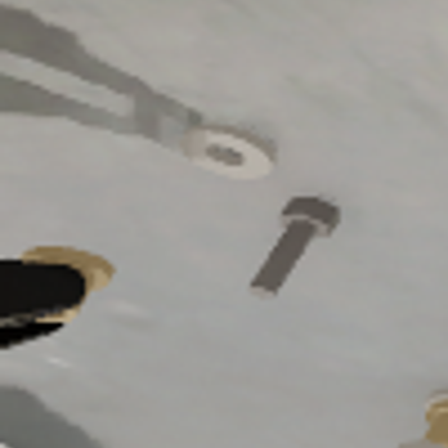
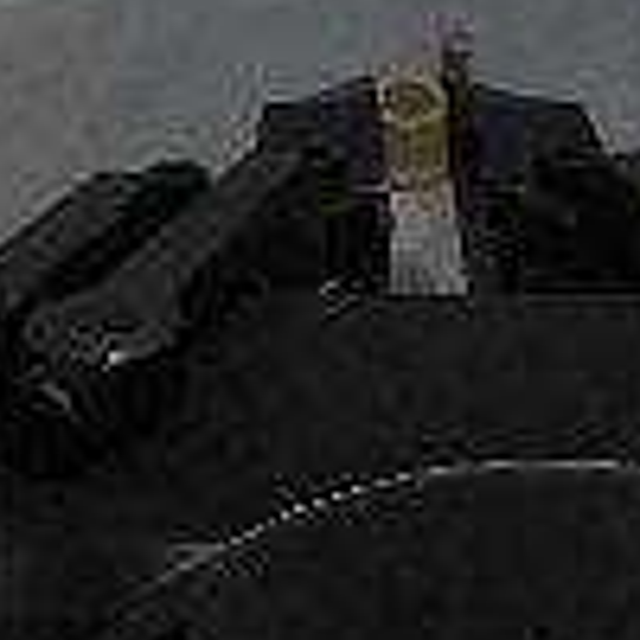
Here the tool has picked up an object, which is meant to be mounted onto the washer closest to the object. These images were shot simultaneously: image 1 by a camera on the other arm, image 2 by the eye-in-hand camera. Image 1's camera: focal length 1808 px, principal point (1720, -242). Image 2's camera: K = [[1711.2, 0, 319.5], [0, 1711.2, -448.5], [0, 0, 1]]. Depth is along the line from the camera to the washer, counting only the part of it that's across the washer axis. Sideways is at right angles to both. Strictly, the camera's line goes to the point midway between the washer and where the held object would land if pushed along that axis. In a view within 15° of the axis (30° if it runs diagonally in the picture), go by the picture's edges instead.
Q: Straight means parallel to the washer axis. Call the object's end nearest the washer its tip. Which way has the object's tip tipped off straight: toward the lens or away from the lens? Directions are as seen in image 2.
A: Toward the lens, by 7°.

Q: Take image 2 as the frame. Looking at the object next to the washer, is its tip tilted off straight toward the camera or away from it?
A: Its tip is tilted off toward the camera.

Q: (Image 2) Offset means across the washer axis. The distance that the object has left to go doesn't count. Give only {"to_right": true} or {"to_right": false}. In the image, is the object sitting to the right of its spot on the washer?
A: {"to_right": true}

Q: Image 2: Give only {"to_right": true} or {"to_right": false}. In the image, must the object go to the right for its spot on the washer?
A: {"to_right": false}

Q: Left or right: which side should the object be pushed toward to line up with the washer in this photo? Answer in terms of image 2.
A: left

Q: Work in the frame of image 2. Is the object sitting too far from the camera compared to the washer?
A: No

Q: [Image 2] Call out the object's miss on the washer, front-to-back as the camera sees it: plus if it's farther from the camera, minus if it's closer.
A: -10.1 mm
